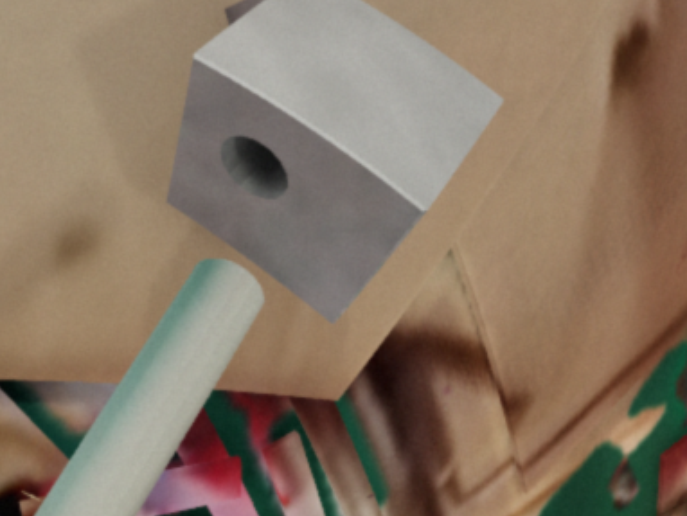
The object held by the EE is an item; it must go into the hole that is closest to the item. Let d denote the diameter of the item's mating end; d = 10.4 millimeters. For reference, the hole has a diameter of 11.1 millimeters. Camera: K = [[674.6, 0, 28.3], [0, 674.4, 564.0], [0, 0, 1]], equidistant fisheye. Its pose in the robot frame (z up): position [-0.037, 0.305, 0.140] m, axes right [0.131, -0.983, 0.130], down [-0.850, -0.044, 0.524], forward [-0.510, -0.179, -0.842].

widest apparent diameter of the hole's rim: 81 px
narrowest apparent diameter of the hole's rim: 47 px

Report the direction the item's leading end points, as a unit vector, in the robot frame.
[0.77, -0.50, -0.40]

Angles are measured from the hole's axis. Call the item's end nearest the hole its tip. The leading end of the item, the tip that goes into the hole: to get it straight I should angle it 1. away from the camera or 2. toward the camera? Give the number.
2

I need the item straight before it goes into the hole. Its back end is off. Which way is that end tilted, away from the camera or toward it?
Toward the camera.
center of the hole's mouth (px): (253, 168)
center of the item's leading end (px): (233, 280)
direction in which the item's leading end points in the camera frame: [0.54, -0.84, 0.03]
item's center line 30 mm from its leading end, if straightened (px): (96, 437)

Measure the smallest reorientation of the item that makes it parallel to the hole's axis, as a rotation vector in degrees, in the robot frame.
[-4, -2, -6]
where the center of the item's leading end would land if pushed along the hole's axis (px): (288, 217)
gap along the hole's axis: 15.0 mm

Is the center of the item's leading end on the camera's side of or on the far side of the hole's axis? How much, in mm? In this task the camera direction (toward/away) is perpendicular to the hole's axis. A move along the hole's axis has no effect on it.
far side, 3.5 mm

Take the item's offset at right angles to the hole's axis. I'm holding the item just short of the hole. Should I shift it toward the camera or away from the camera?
I should shift it toward the camera.
